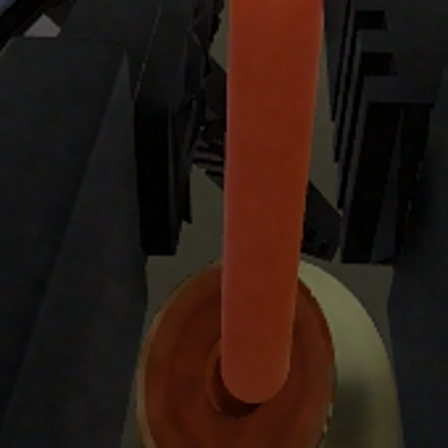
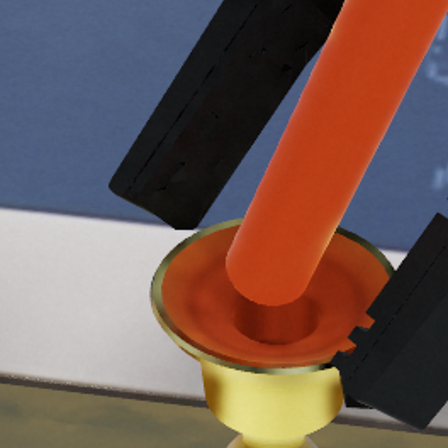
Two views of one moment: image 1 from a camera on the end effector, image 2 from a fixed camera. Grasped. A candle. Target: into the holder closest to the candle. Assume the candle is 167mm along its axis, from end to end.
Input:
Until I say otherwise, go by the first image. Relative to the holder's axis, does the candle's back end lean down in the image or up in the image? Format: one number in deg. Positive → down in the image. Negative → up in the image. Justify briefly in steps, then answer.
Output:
Leading end at x=254, y=365
50 mm back along its center line: x=268, y=151
If it were straight, that would be at x=213, y=299
The difference has a component of 155.1 px up in the image
At about 8.98 px/mm, that's 155.1 / 8.98 = 17.3 mm
Its back end leans asin(17.3 / 50) = 20° that way, so its leading end points down in the image
Answer: -20
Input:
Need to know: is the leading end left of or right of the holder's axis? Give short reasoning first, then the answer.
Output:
Leading end at x=254, y=365, holder at x=235, y=368
Gap along the axis ≈ 5.0 mm
Pushed straight in, it lands at x=257, y=369
Its miss has a component of 21.9 px right
Scale that way ≈ 5.69 px/mm
Offset = 21.9 / 5.69 = 3.8 mm
Answer: right
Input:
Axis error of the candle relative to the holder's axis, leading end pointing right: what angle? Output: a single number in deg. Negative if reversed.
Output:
-6
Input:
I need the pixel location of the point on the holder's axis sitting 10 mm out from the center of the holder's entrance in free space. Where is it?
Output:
x=228, y=359
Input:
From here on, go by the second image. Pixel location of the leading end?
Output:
x=264, y=274
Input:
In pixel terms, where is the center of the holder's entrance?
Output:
x=276, y=288
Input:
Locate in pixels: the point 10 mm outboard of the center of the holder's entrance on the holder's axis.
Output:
x=277, y=230
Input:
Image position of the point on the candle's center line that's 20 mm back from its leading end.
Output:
x=309, y=183
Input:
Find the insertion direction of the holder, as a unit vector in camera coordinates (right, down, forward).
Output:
[0.04, 0.82, 0.58]
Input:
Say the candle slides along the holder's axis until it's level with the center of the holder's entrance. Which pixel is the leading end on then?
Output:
x=264, y=303
